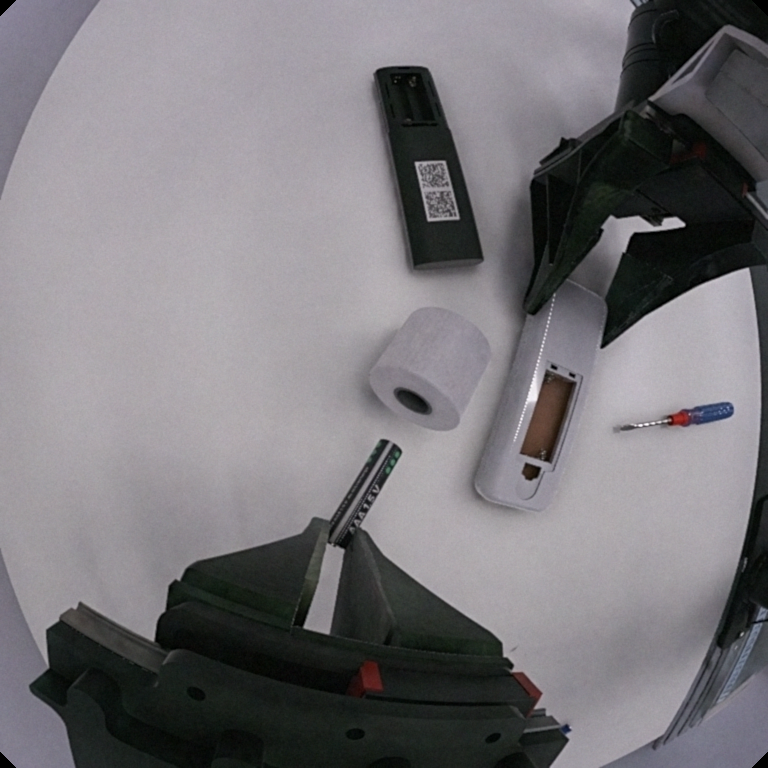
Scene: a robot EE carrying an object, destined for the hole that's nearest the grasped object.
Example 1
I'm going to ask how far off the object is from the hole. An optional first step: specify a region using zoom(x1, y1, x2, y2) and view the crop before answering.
zoom(320, 370, 520, 570)
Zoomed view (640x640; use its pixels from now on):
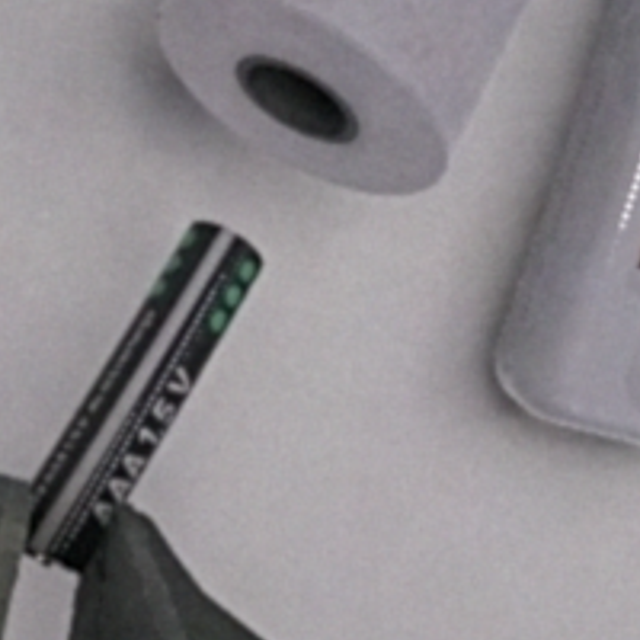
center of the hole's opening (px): (296, 100)
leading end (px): (228, 241)
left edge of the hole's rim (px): (246, 70)
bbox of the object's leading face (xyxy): [191, 216, 266, 266]
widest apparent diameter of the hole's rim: 117 px
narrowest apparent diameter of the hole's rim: 49 px
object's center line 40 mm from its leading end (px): (55, 529)
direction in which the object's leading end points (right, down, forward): [0.48, -0.74, 0.46]
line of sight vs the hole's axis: 65 degrees
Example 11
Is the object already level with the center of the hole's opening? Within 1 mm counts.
no
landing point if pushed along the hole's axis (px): (300, 123)
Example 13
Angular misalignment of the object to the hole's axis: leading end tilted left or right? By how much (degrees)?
left, 1 degree
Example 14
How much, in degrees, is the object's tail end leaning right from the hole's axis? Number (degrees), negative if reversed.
1
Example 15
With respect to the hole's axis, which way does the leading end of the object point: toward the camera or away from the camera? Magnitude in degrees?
away, 3 degrees
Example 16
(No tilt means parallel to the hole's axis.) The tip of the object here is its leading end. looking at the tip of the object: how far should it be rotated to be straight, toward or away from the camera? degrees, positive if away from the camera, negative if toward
-3°
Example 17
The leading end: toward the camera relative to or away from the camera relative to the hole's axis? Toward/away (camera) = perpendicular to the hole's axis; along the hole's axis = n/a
away
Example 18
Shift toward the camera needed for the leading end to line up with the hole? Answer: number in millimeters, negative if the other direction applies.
5.3
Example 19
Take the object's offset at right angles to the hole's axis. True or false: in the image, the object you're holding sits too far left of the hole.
False
